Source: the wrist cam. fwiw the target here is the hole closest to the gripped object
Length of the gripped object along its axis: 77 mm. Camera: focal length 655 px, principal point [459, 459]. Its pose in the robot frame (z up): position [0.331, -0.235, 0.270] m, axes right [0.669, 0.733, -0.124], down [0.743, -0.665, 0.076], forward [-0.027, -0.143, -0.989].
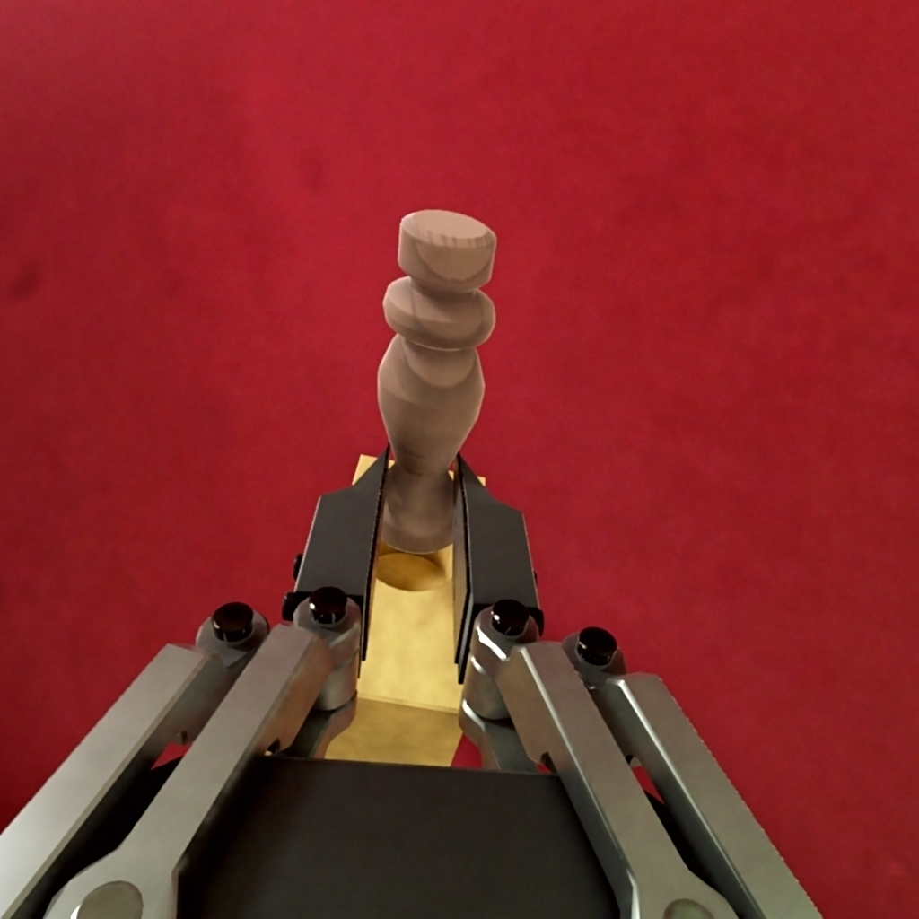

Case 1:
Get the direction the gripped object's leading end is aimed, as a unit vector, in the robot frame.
[0.43, -0.72, -0.55]
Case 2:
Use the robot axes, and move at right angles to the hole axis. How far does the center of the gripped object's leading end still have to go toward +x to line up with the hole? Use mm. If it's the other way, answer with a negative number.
-1.1
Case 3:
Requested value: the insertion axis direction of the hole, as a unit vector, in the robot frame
[0.41, -0.71, -0.56]
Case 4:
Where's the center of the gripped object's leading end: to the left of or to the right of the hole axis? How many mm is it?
left, 0.5 mm
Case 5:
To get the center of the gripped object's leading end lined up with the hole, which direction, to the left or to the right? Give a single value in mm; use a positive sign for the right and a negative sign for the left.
+0.5
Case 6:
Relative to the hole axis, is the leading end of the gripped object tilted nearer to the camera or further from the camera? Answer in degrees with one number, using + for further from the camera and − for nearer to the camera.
-1
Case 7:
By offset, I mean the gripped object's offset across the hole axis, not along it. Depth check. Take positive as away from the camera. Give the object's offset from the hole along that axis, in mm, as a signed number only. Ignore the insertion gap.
-3.4
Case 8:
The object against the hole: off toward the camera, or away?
toward the camera
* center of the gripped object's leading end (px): [414, 526]
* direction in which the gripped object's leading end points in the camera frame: [-0.17, 0.76, 0.63]
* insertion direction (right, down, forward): [-0.18, 0.74, 0.65]
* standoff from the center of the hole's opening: 15.3 mm
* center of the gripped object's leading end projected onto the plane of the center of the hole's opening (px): [406, 564]
